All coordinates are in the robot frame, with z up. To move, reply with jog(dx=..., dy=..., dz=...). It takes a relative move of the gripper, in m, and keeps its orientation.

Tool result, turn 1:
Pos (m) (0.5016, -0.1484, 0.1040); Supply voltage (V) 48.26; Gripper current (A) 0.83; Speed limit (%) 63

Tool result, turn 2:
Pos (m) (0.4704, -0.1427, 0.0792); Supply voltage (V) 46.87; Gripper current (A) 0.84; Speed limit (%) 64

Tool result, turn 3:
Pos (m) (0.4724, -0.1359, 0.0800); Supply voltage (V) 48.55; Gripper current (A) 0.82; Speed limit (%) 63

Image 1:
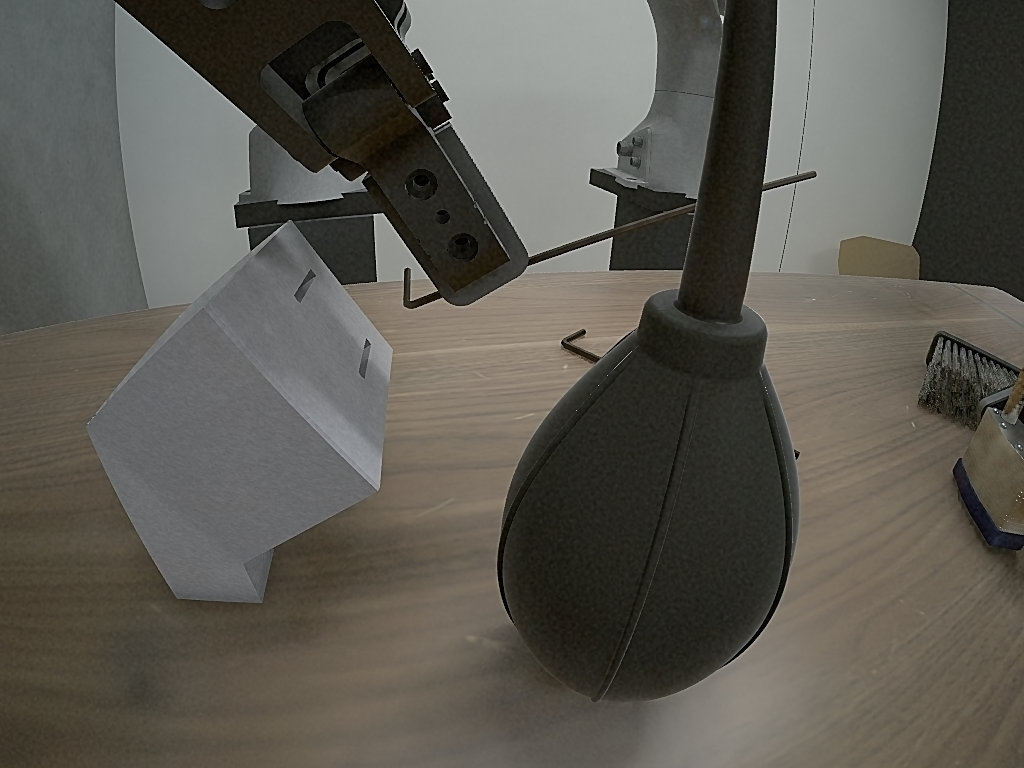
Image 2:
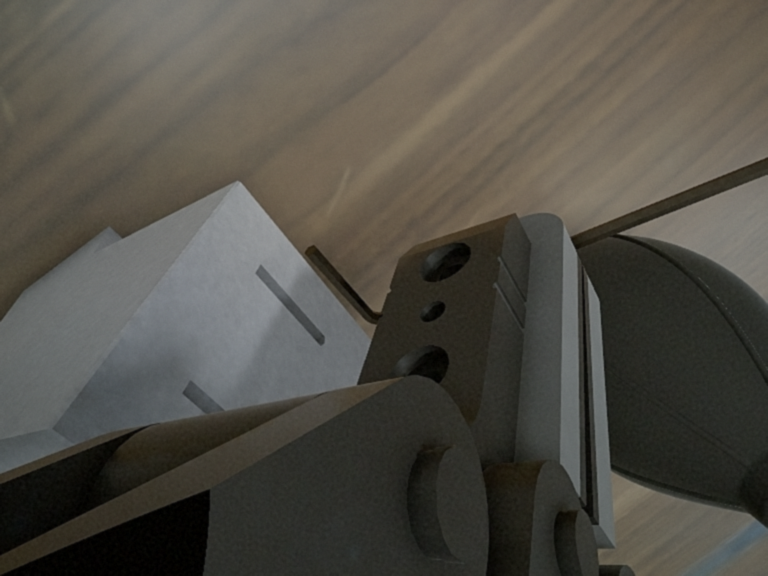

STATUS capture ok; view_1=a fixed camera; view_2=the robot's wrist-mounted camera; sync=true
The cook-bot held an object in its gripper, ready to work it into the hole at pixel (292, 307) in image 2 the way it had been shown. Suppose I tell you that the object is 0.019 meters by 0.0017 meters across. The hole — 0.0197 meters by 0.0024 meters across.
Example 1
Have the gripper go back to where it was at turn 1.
jog(dx=0.0292, dy=-0.0125, dz=0.0240)
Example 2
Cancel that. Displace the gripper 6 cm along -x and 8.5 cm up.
jog(dx=-0.0600, dy=0.0000, dz=0.0850)
